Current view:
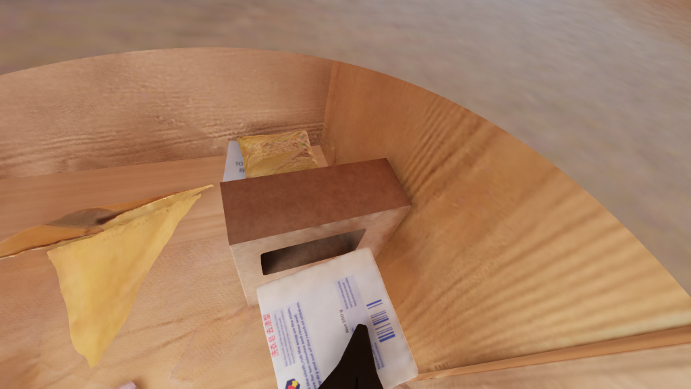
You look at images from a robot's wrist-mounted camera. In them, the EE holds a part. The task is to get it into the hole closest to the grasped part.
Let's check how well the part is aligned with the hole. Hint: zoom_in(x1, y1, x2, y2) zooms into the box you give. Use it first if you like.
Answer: zoom_in(220, 130, 460, 370)
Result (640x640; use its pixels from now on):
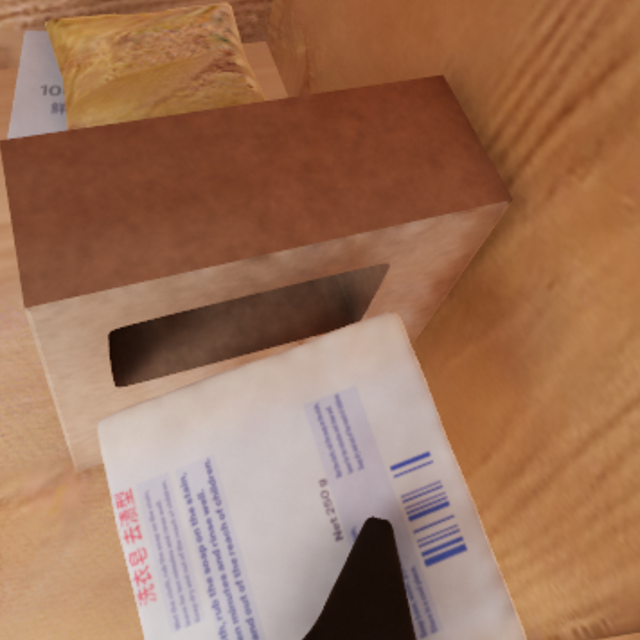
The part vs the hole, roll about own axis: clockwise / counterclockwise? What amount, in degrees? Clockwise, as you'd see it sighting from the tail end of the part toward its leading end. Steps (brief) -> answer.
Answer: Across its leading end, its midline runs from (116, 423) to (388, 320)
Matched to the hole, that would run from (110, 417) to (381, 329)
So it's rolled about 16° counterclockwise
=> counterclockwise, 16 degrees
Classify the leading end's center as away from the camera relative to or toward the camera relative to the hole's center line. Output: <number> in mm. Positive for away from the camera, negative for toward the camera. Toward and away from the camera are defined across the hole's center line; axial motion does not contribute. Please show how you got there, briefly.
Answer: Leading end at (255, 370), hole at (251, 326)
Gap along the axis ≈ 15.7 mm
Pushed straight in, it lands at (237, 313)
Its miss has a component of 17.1 px toward the camera
Scale that way ≈ 1.44 px/mm
Offset = 17.1 / 1.44 = 11.9 mm
=> -11.9
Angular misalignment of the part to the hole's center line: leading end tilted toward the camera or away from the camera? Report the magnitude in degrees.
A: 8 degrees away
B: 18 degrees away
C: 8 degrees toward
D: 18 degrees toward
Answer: C
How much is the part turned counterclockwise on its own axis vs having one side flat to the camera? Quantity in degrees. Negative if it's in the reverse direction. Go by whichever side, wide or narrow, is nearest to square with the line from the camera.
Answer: +4
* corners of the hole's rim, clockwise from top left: (106, 329), (393, 260), (359, 324), (113, 390)
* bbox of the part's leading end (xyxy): [92, 303, 391, 428]
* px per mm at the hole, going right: 3.8
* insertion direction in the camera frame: [-0.34, -0.80, 0.50]
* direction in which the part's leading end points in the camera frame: [-0.35, -0.86, 0.37]
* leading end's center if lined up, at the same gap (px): (268, 381)
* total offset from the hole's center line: 12.1 mm
